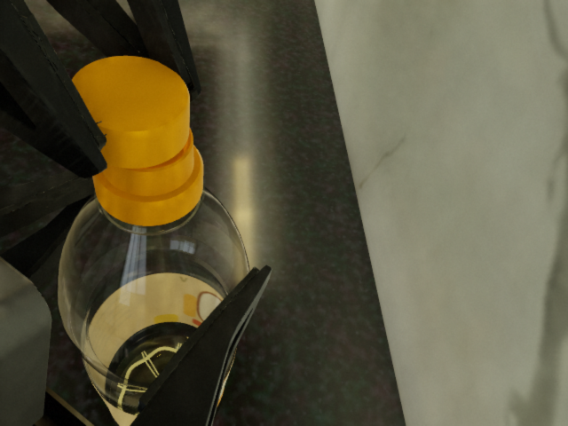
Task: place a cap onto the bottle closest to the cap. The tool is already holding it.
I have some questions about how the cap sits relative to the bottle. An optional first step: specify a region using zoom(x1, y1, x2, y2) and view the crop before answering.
zoom(0, 60, 210, 270)
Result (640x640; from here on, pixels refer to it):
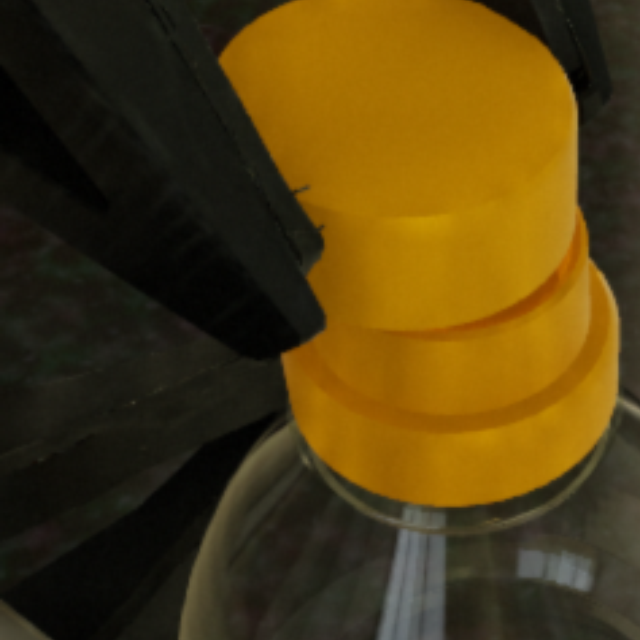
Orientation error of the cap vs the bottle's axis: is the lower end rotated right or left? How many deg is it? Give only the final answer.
Left, 0.6°
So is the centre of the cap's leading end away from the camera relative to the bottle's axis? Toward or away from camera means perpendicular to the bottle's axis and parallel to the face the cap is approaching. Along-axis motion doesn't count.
Yes
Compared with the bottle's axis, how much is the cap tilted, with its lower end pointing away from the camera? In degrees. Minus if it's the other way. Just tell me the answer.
0.8
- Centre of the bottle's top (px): (446,232)
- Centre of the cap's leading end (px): (407,206)
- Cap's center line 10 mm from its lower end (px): (399,117)
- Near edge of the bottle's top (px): (457,339)
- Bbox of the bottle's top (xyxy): [296, 136, 588, 338]
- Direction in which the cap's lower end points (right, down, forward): [-0.20, 0.57, 0.80]
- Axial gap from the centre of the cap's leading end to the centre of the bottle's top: 0.16 cm
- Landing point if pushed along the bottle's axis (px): (409,219)
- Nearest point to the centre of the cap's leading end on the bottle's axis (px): (445,218)
